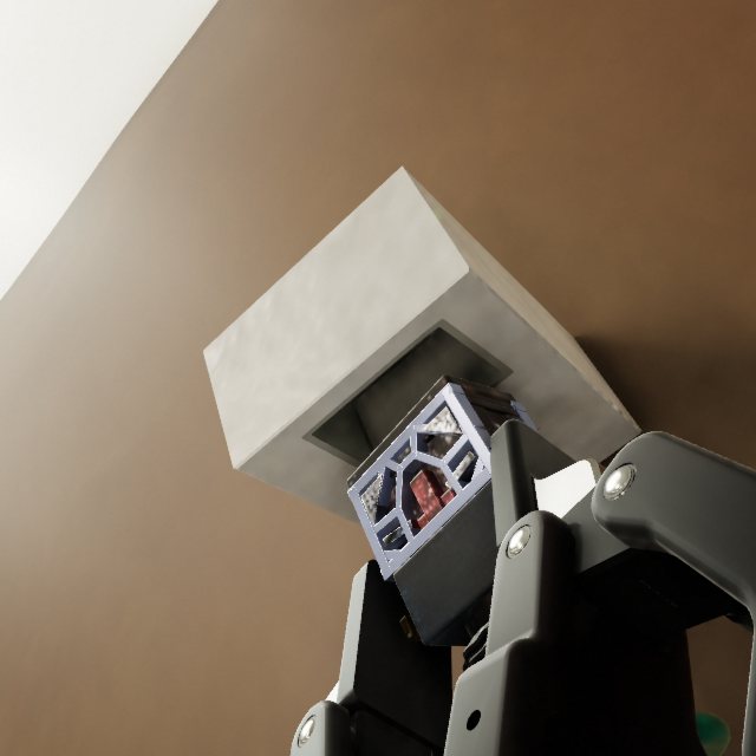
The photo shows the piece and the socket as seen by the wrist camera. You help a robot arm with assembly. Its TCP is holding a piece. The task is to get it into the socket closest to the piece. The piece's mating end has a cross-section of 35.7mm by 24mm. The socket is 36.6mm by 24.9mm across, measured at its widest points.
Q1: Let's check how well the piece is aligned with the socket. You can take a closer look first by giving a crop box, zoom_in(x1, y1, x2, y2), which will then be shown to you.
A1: zoom_in(200, 230, 520, 550)
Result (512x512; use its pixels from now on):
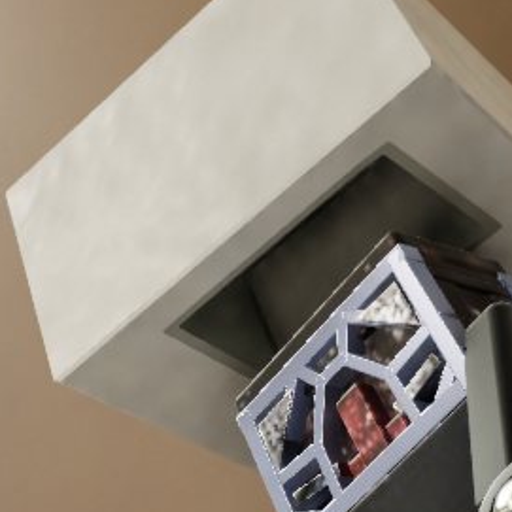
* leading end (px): [364, 329]
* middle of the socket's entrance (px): [335, 277]
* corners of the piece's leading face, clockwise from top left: [394, 221], [498, 258], [338, 421], [228, 401]
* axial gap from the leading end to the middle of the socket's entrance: 3.9 mm
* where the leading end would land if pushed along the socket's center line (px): [354, 309]
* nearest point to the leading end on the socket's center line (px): [345, 298]
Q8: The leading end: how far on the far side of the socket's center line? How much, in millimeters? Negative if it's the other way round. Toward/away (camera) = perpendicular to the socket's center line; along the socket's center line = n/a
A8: 7.9
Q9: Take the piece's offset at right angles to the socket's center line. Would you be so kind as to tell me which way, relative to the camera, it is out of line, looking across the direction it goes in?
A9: Away from the camera
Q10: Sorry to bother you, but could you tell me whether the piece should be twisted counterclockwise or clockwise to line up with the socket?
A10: Clockwise
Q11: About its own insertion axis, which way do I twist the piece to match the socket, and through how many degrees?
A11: Clockwise, through 11 degrees.
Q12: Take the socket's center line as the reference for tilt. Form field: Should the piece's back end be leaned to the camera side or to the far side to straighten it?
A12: The back end should be leaned 4° to the camera side.
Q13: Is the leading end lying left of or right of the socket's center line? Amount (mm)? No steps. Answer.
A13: right, 0.4 mm
